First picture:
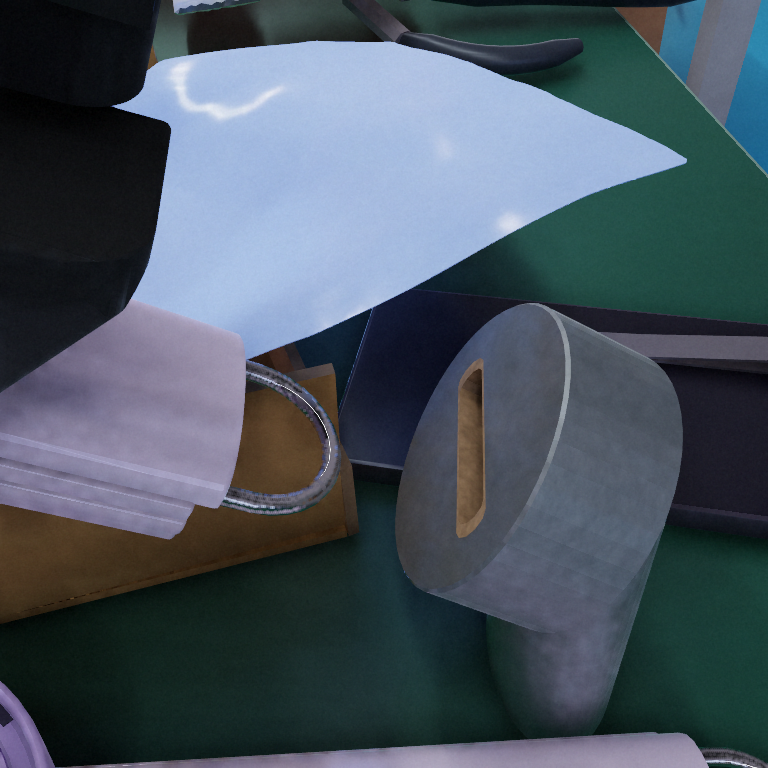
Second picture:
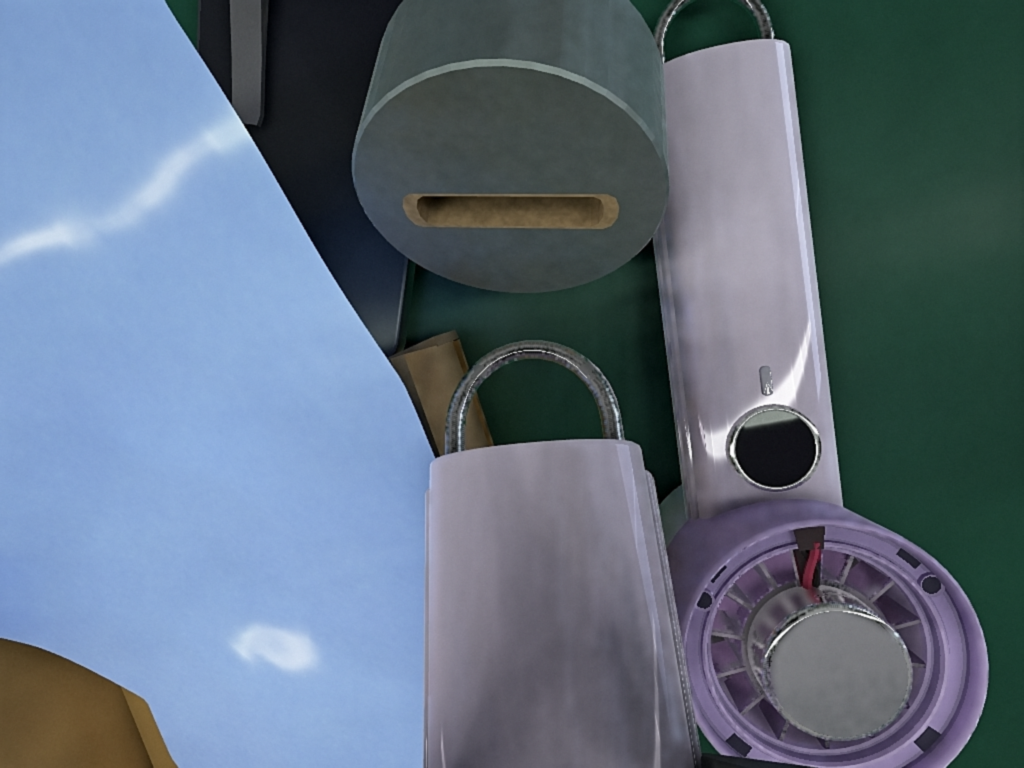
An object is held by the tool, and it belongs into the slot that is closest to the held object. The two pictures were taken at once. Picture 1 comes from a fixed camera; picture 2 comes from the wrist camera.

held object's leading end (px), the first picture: (340,457)
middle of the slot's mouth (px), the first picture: (470,441)
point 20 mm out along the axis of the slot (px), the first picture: (374,400)
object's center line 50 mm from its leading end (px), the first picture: (60,380)
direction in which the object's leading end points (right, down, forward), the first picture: [0.86, 0.28, 0.42]
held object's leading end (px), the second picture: (525,341)
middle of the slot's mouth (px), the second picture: (508,211)
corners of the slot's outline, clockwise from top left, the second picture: (412,196), (605,196), (601,226), (423,224)
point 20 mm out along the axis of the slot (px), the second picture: (498,307)
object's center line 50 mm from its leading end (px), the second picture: (549,631)
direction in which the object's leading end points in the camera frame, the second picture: [-0.06, -0.92, 0.39]
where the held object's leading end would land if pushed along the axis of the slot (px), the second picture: (531,256)
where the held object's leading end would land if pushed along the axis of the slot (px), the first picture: (431,493)

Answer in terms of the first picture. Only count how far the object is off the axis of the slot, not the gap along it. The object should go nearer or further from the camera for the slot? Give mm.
Nearer, 7.4 mm.

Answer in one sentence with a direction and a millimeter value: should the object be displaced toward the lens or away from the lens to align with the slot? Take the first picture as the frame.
It should be displaced 7.4 mm toward the lens.

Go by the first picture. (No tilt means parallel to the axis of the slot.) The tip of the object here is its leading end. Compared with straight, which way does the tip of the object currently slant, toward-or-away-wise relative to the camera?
Away from the camera

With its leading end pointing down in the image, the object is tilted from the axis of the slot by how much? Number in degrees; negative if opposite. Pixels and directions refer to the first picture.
-6

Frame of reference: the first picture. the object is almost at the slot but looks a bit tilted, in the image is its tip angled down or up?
its tip is angled up.

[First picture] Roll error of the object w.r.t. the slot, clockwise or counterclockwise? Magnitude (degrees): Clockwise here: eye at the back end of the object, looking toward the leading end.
counterclockwise, 1 degree

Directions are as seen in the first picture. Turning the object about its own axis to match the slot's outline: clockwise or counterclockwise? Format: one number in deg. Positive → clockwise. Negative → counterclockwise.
1

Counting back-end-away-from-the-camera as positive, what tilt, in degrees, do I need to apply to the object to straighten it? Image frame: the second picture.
2 degrees

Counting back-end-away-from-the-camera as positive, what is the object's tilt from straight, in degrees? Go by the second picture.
-2 degrees
